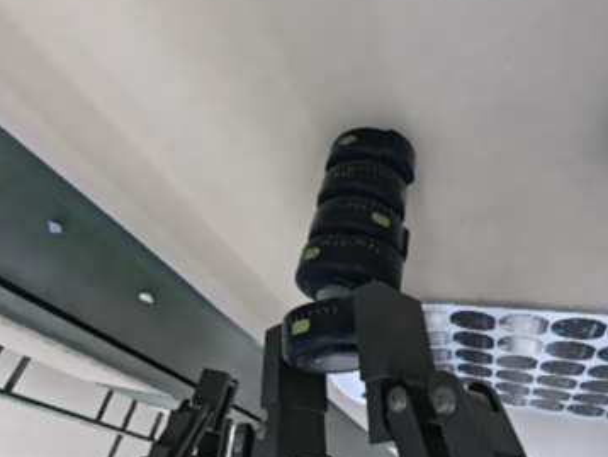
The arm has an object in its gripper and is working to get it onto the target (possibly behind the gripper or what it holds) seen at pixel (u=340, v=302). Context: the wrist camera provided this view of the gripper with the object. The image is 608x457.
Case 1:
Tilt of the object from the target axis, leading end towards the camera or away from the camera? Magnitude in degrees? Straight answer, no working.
0°

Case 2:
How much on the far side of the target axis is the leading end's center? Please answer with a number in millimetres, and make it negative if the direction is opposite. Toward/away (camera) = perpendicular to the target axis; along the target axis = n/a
-1.6

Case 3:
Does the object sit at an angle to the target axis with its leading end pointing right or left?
Left
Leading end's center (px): [338, 317]
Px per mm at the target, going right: 3.6
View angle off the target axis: 67°
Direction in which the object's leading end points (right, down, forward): [-0.05, -0.83, 0.56]
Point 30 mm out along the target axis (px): [317, 416]
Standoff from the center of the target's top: 5.1 mm
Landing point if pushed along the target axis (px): [341, 300]
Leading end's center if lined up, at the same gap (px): [337, 319]
